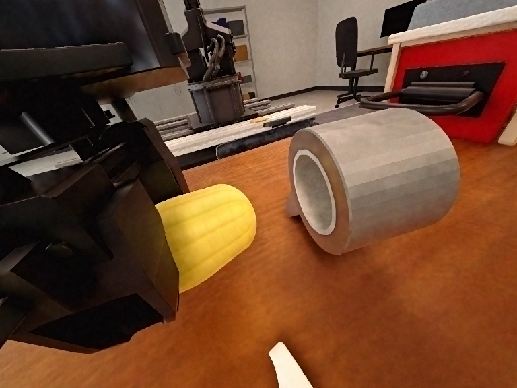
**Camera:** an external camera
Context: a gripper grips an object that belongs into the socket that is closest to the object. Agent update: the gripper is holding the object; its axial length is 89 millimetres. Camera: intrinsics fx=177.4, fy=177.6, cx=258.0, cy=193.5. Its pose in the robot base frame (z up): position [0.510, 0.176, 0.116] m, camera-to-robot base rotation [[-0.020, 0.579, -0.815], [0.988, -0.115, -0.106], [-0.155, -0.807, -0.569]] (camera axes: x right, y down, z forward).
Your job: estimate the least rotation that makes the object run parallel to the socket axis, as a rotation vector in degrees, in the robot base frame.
[-6, -2, -8]

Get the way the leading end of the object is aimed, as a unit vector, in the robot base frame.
[-0.37, 0.92, 0.12]

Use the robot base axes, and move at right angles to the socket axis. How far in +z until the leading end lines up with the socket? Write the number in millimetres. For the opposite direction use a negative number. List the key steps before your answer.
Move down in the image ≈ 0.4 mm, along [0.61, 0.15, -0.78]
Move away from the camera ≈ 0.7 mm, along [-0.76, -0.19, -0.62]
z: 0.4 × -0.78 + 0.7 × -0.62 = -0.7 mm
Answer: -0.7

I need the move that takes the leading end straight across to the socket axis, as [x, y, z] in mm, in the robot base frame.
[-0.3, -0.1, -0.7]

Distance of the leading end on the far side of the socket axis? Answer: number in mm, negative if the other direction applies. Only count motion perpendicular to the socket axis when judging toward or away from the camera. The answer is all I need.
-0.7

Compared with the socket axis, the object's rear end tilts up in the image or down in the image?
Down

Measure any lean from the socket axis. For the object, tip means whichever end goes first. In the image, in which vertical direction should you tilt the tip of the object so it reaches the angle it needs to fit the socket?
Down

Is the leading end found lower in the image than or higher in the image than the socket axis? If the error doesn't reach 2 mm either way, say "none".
none

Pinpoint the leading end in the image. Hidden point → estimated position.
x=252, y=207

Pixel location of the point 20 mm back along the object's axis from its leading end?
x=208, y=228

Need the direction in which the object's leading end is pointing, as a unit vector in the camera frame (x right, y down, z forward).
[0.90, -0.42, 0.14]

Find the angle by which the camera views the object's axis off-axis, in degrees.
85

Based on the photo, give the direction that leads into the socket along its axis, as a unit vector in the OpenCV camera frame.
[0.96, -0.25, 0.10]

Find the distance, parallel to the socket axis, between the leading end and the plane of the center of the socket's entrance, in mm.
26.2 mm

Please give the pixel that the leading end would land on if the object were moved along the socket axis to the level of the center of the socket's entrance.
x=310, y=191
